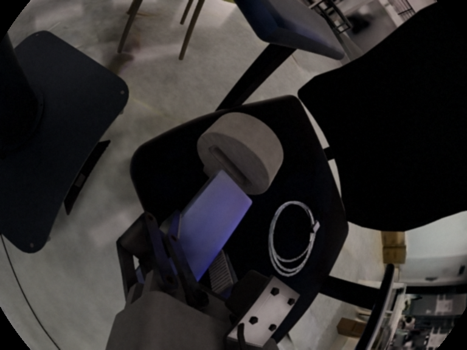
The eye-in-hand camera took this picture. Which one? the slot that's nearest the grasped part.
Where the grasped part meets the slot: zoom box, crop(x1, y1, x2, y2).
crop(100, 140, 280, 320)
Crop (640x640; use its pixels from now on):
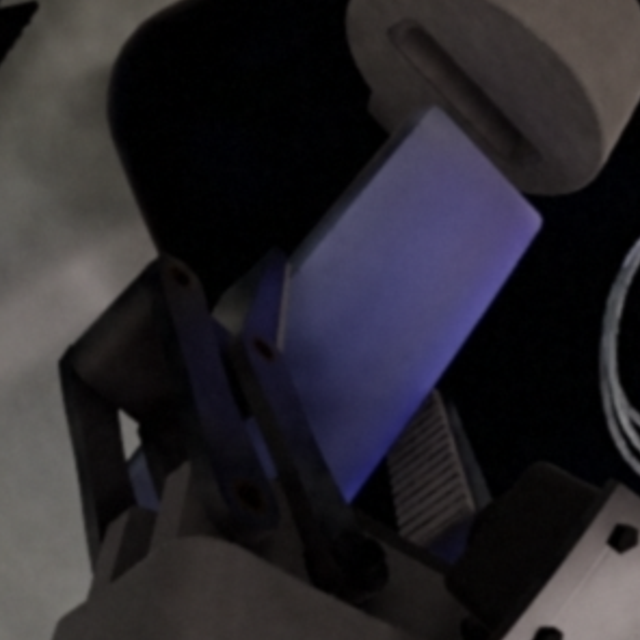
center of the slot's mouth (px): [465, 97]
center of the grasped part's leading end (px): [482, 163]
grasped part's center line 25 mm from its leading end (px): [440, 221]
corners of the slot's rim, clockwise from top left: [390, 39], [417, 22], [540, 155], [507, 161]
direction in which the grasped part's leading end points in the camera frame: [0.54, -0.69, 0.48]
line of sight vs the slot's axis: 60 degrees
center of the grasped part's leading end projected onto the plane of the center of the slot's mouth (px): [503, 134]
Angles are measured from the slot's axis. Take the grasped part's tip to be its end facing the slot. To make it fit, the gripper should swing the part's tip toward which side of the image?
Left
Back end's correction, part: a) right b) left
a
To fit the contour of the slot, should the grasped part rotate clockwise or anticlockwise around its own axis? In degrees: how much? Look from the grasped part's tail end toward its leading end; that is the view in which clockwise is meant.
0 degrees
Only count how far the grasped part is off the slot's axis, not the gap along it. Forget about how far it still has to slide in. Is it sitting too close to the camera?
No
